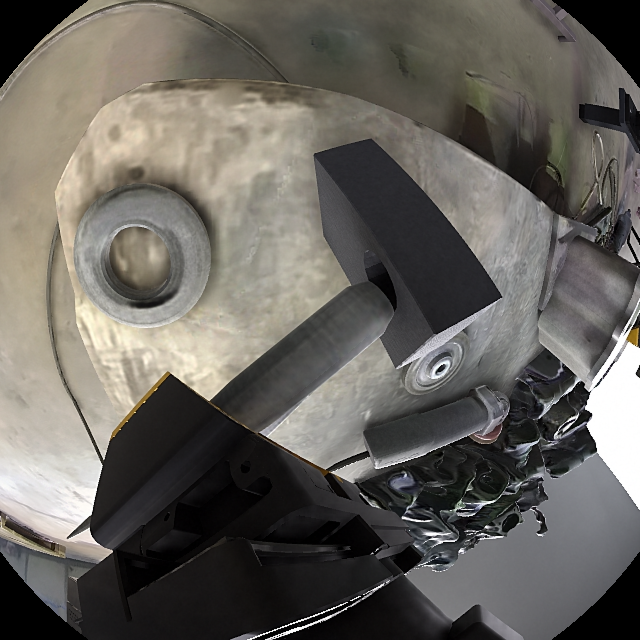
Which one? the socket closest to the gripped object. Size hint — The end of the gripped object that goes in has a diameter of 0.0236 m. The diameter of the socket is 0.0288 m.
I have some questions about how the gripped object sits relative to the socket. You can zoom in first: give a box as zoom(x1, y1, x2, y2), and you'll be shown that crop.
zoom(150, 180, 440, 470)
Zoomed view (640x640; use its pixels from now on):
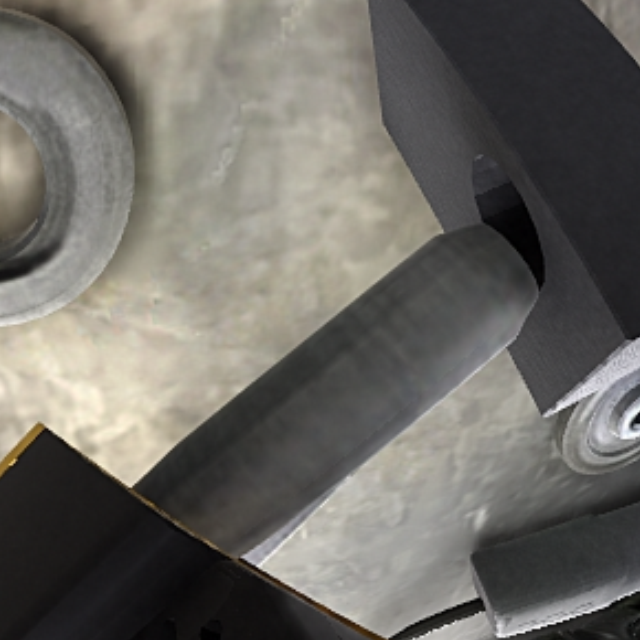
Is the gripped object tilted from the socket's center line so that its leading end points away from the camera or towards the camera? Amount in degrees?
1 deg away
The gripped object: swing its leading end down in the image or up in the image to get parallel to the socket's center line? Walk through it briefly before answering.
Leading end at (505, 260)
50 mm back along its center line: (292, 435)
If it were straight, that would be at (254, 372)
The difference has a component of 72.6 px down in the image
At about 5.58 px/mm, that's 72.6 / 5.58 = 13.0 mm
Its rear end leans asin(13.0 / 50) = 15° that way, so its leading end points up in the image
=> Down
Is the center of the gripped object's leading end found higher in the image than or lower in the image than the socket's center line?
Lower
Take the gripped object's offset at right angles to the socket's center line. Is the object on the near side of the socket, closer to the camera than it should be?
Yes
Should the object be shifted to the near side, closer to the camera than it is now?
No
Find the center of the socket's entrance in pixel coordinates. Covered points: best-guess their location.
(506, 224)
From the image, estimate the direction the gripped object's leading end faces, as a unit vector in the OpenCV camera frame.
[0.77, -0.63, 0.08]
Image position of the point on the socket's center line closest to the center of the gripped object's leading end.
(484, 234)
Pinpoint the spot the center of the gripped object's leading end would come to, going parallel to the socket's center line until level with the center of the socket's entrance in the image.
(528, 250)
